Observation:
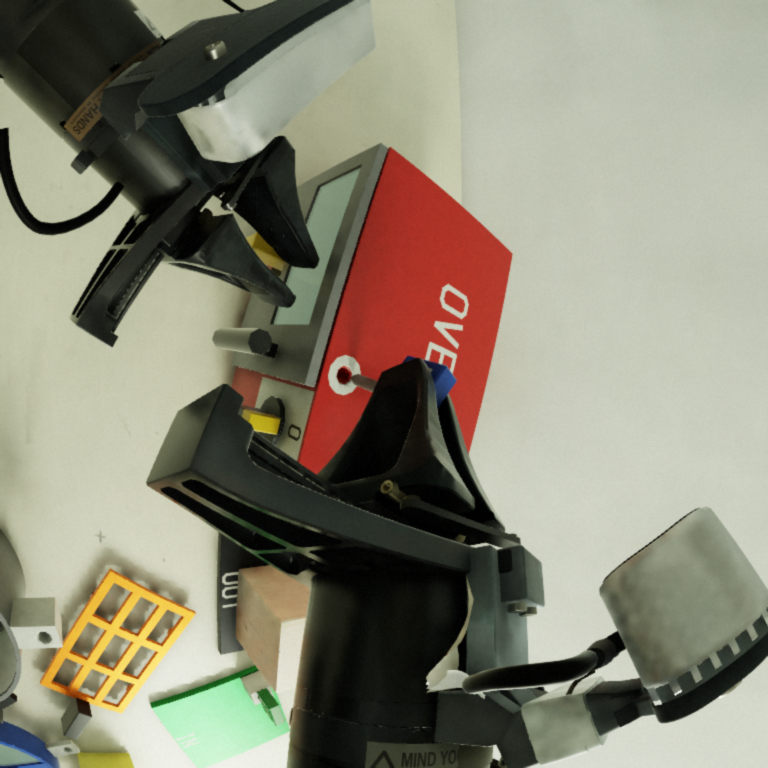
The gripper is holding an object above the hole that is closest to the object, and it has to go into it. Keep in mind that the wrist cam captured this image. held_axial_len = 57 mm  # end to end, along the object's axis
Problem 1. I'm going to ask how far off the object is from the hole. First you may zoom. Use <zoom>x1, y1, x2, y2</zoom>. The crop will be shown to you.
<zoom>300, 320, 400, 420</zoom>
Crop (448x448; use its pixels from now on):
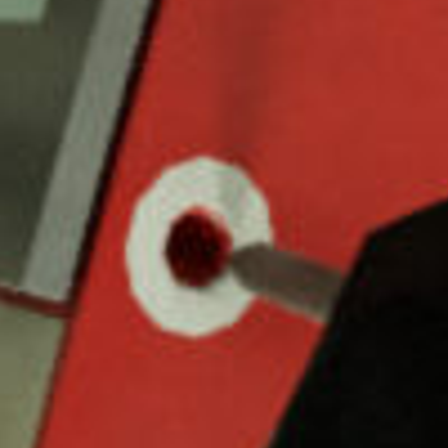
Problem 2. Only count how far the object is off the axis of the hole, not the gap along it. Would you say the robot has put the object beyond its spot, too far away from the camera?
Yes
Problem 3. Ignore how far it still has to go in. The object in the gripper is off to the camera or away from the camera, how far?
Away from the camera, 4 mm.
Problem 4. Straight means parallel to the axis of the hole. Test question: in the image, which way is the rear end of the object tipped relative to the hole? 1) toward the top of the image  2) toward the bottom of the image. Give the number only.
2
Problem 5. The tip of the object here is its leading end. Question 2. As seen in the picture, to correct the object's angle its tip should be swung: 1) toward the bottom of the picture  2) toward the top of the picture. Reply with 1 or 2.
1
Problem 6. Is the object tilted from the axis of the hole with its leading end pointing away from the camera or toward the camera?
Away
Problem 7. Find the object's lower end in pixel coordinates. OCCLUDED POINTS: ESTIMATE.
(234, 258)
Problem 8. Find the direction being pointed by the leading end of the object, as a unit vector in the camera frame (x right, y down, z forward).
[-0.60, -0.22, 0.77]
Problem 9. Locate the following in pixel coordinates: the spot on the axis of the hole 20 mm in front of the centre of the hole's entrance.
(312, 268)
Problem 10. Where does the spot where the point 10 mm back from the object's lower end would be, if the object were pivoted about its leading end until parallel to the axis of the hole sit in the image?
(288, 269)
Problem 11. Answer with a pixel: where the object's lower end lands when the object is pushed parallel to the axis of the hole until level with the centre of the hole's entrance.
(224, 256)
